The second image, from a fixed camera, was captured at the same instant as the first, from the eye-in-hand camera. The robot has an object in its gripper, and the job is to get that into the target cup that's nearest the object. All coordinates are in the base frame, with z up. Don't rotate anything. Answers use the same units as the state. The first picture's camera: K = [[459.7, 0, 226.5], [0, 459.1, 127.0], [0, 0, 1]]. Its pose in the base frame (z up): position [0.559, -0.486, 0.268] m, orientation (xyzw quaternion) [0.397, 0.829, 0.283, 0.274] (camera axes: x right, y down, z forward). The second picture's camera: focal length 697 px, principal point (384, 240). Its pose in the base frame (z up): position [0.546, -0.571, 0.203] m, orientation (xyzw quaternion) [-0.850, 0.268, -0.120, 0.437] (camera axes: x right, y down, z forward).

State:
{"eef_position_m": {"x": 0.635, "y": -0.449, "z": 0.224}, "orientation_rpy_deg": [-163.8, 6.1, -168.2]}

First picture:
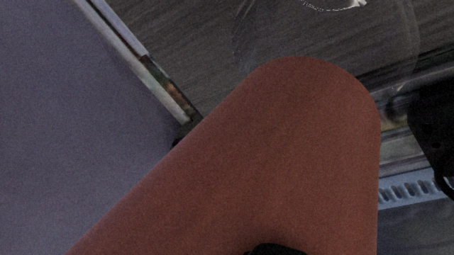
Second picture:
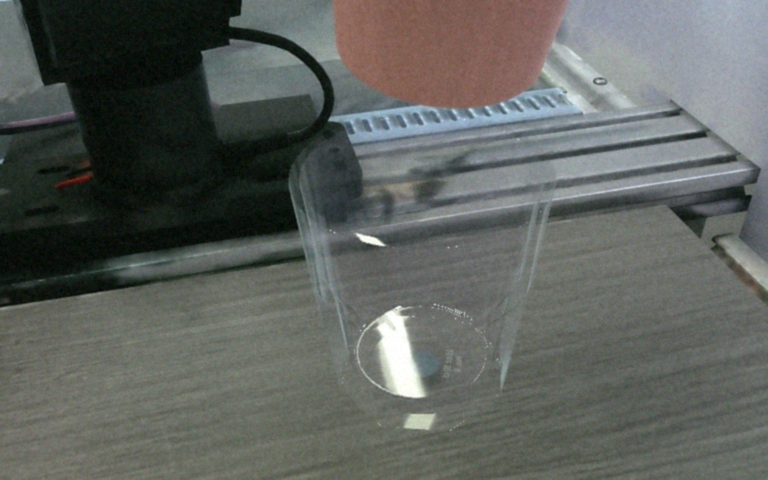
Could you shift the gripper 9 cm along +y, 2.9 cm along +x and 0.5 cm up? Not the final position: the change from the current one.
{"x": 0.029, "y": 0.090, "z": 0.005}
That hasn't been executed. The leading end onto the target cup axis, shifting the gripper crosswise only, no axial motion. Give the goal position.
{"x": 0.625, "y": -0.454, "z": 0.224}
